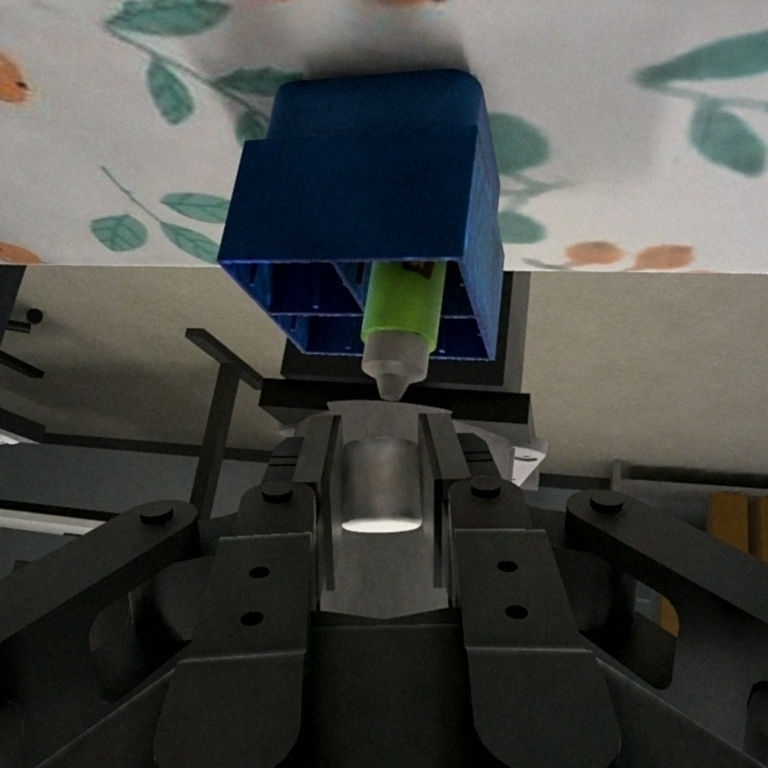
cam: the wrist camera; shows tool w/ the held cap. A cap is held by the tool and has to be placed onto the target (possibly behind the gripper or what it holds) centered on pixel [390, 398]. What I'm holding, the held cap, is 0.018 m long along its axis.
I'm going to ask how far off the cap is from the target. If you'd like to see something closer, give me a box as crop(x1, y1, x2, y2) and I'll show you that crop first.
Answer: crop(290, 370, 480, 560)
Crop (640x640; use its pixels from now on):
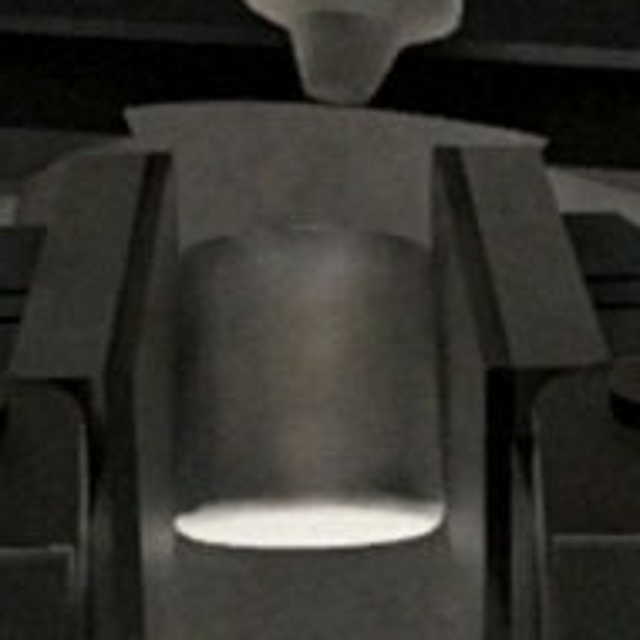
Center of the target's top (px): (337, 94)
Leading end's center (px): (303, 259)
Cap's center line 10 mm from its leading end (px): (306, 404)
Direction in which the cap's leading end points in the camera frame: [-0.02, -0.94, 0.33]
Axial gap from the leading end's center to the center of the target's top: 11 mm
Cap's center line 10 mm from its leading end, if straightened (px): (282, 404)
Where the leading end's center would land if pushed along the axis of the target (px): (325, 108)
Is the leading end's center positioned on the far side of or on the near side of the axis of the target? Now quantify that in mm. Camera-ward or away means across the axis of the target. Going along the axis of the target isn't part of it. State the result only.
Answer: 4 mm to the far side
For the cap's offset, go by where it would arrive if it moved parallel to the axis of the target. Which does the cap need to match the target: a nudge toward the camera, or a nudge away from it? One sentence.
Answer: It needs a nudge toward the camera.
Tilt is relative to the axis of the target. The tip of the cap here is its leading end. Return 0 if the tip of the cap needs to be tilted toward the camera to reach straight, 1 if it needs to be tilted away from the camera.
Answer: 0
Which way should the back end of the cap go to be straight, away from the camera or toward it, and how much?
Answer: Away from the camera, 2 degrees.
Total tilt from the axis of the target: 9°
